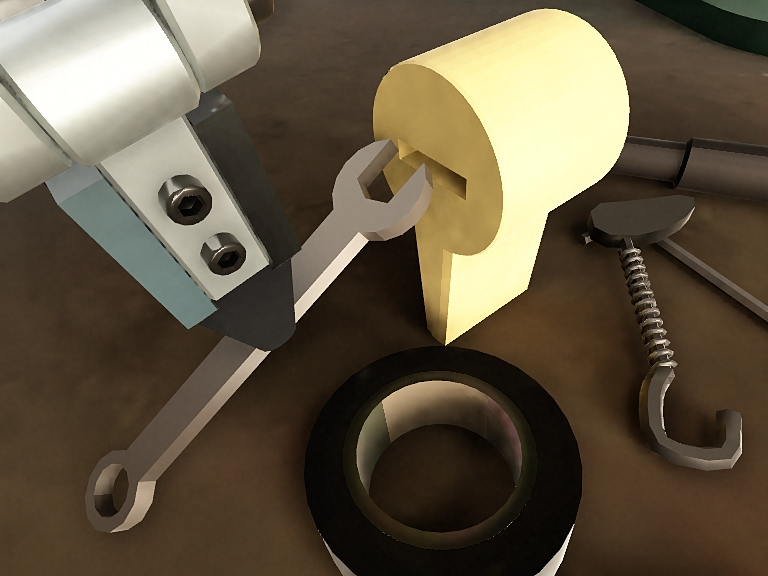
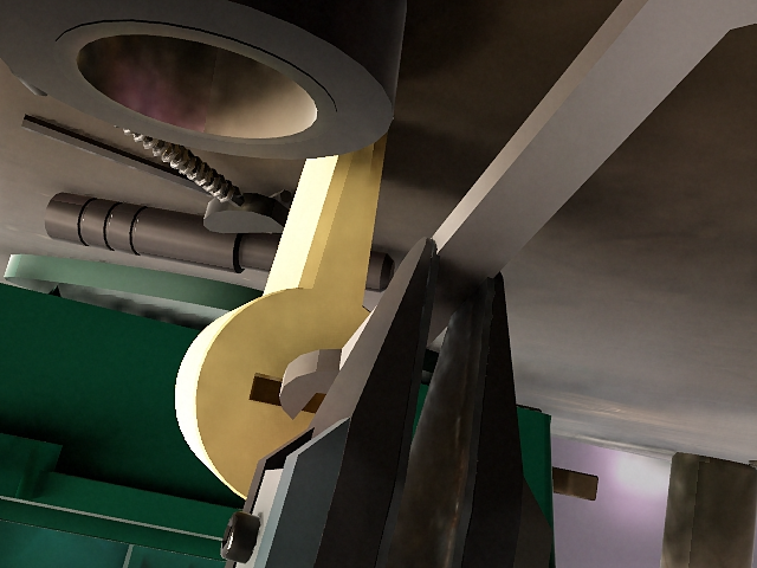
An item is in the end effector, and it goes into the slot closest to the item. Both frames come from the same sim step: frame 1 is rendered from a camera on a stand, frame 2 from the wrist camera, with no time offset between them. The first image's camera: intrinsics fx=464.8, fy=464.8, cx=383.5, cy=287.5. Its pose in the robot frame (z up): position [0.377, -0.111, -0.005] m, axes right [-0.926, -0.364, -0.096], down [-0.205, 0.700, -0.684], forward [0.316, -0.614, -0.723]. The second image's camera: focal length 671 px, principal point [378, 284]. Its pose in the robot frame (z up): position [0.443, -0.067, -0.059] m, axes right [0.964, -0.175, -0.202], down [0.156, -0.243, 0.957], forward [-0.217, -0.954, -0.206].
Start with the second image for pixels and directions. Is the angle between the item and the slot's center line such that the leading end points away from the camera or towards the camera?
towards
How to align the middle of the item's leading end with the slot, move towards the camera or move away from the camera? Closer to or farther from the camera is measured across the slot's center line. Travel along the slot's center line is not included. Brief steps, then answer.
The second image: leading end at [321, 418], slot at [308, 398]
The first image: leading end at [411, 156], slot at [430, 168]
Let g be the gap along the axis, d the offset away from the second image's camera, and s the offset downward in the second image
s ≈ 3.3 mm
In the second image it looks 3.1 mm out along the axis: 0.27 g + 0.96 d - 0.04 s = 3.1
In the first image it looks 2.6 mm out along the axis: 0.85 g + 0.42 d - 0.32 s = 2.6
Solving: g = 3.1 mm, d = 2.5 mm
So: towards
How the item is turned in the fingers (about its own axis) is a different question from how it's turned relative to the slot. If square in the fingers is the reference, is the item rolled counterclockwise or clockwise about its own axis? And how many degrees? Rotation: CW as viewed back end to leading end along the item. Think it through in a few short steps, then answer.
Across its leading end, its midline runs from [286, 406] to [356, 428]
Square in the fingers, that would run from [286, 406] to [356, 429]
So it's rolled about 1° counterclockwise
So: counterclockwise, 1°
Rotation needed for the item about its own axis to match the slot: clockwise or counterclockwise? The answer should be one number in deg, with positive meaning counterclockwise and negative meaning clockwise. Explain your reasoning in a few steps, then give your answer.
Across its leading end, its midline runs from [286, 406] to [356, 428]
Matched to the slot, that would run from [285, 410] to [356, 425]
So it's rolled about 6° clockwise
So: 6
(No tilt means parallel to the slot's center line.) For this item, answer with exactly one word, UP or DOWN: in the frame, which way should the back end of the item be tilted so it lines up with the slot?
DOWN
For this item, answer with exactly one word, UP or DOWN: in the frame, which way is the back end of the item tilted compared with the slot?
UP
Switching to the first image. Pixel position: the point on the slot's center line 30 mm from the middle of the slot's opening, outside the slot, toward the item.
[312, 228]
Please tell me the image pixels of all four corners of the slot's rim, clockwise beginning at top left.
[397, 138], [466, 179], [465, 200], [399, 158]
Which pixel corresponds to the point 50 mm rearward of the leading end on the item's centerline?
[260, 328]
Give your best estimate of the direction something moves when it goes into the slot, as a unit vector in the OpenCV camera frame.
[0.80, -0.48, 0.35]
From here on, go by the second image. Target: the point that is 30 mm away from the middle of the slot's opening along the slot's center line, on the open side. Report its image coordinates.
[361, 405]
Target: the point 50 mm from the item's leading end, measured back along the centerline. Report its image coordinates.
[458, 261]
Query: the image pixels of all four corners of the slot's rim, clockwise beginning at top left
[255, 372], [364, 396], [359, 422], [248, 399]
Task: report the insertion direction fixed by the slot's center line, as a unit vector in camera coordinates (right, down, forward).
[-0.37, 0.12, 0.92]
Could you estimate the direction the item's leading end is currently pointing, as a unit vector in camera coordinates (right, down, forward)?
[-0.44, 0.57, 0.69]
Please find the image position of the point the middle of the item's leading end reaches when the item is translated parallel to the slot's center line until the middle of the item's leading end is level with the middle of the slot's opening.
[317, 417]
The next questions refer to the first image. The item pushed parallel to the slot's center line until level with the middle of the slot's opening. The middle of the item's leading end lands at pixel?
[422, 150]
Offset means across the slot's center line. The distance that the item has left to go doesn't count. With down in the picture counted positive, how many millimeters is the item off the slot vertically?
-4.1 mm
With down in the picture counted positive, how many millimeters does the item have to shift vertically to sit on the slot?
4.1 mm
